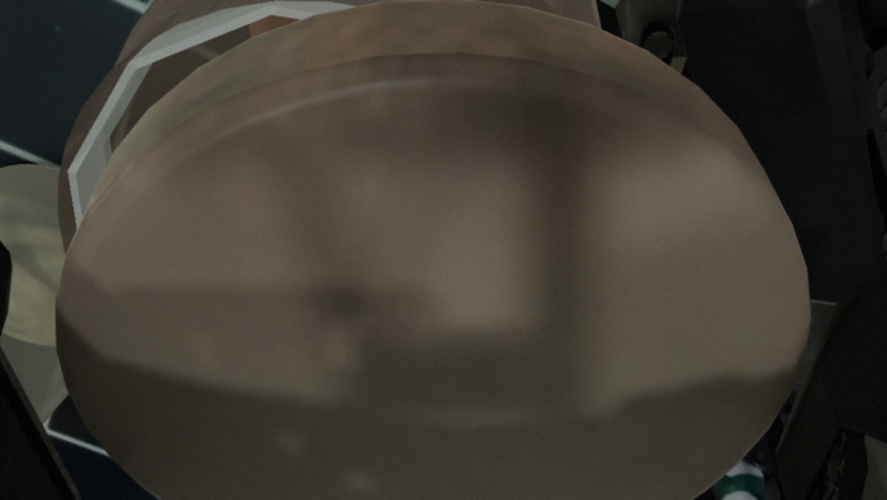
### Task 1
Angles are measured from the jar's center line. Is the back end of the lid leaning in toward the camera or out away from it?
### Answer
away

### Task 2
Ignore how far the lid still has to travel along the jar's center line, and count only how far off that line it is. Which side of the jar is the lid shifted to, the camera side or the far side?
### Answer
The camera side, 9.8 mm.

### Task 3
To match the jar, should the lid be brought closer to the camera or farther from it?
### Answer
Farther

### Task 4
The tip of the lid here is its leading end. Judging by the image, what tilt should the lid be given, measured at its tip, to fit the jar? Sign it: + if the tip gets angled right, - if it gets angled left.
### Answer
8°

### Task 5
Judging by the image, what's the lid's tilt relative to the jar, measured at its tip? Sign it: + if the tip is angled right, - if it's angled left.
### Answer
-8°

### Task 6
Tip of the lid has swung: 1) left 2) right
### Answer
1

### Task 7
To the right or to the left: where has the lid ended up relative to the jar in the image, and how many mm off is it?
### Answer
To the right, 17.3 mm

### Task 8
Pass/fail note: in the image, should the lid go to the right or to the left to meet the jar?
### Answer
To the left
